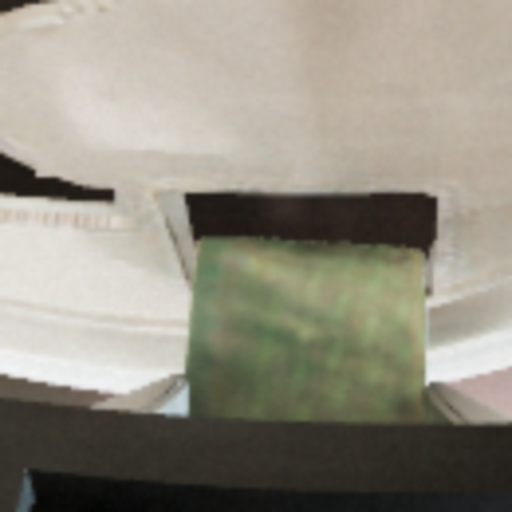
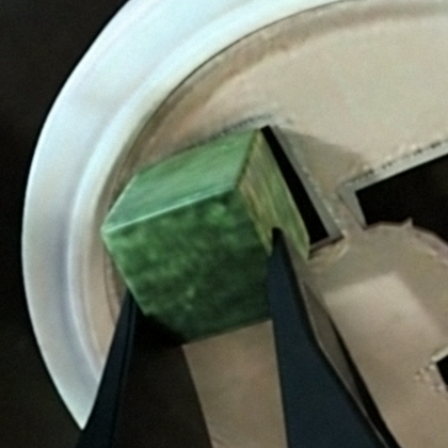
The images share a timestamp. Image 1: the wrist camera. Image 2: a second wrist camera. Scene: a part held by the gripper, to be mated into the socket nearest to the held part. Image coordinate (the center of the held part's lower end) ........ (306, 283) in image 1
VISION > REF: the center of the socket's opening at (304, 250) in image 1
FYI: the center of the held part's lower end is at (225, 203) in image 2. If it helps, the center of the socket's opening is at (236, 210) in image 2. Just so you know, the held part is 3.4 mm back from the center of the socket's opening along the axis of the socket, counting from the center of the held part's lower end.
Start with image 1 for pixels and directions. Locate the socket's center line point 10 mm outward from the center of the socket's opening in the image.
(301, 315)

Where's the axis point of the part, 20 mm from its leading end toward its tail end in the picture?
(300, 415)

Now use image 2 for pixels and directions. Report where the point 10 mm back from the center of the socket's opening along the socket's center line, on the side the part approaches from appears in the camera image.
(229, 231)

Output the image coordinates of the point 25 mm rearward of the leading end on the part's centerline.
(203, 260)

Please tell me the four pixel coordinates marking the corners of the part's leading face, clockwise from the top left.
(136, 168), (260, 122), (312, 239), (193, 277)

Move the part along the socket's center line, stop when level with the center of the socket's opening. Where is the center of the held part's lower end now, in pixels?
(227, 197)

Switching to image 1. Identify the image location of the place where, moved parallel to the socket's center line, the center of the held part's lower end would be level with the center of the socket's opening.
(307, 261)

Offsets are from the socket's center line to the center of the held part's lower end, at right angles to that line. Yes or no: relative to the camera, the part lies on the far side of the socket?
Yes

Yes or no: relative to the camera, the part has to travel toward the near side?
Yes

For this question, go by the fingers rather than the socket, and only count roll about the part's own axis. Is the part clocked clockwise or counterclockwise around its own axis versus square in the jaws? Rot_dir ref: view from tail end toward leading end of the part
clockwise

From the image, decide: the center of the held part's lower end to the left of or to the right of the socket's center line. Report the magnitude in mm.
right, 0.5 mm

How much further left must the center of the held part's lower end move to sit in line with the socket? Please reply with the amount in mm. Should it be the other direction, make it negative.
0.5

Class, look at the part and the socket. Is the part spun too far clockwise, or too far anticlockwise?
clockwise

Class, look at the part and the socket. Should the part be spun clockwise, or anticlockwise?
anticlockwise
